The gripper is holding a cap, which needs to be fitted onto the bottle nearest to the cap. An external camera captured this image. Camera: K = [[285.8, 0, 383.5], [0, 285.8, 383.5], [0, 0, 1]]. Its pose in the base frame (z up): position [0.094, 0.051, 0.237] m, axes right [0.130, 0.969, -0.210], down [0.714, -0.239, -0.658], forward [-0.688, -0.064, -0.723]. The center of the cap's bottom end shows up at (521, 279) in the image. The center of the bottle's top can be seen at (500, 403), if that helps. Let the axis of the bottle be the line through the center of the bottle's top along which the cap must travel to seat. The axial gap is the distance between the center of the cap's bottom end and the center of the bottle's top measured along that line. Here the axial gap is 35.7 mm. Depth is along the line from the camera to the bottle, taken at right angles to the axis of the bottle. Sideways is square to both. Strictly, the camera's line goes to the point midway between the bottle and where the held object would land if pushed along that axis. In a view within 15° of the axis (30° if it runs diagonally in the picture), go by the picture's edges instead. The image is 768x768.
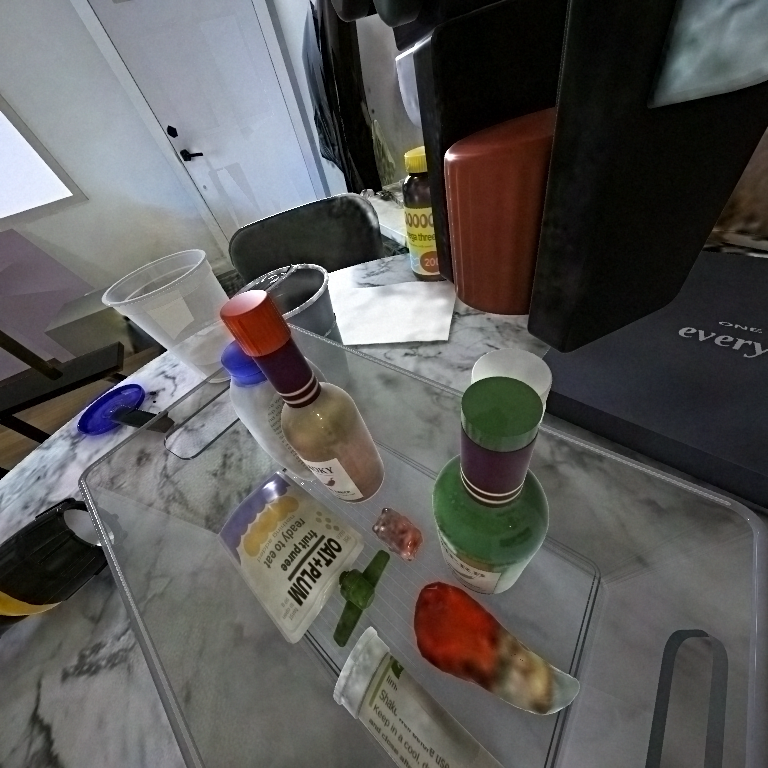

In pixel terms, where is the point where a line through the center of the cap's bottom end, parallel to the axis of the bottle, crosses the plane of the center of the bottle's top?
(503, 399)
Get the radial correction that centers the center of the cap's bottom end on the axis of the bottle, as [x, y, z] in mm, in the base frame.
[1.3, -1.3, 0.0]
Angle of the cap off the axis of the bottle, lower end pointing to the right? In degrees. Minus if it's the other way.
3
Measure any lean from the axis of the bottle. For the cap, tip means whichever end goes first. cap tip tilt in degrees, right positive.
3
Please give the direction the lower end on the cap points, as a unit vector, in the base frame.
[0.05, 0.03, -1.00]
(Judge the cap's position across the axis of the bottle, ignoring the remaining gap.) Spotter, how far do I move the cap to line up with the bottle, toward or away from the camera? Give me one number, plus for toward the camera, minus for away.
+1.8 mm
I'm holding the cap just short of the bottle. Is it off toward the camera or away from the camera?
It's off away from the camera.
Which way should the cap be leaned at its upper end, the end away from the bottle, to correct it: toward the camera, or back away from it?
Toward the camera
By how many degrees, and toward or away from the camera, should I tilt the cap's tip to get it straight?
2 degrees, away from the camera.
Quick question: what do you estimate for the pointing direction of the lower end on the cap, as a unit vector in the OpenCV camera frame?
[0.25, 0.68, 0.69]
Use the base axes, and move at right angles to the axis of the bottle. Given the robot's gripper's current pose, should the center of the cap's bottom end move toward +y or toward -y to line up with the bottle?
-y
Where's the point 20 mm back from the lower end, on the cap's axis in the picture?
(533, 141)
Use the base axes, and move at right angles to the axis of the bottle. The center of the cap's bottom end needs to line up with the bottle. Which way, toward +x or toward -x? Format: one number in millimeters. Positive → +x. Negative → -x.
1.3
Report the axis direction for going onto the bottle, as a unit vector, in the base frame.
[0.00, 0.00, -1.00]
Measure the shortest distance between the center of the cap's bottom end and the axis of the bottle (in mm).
1.9 mm
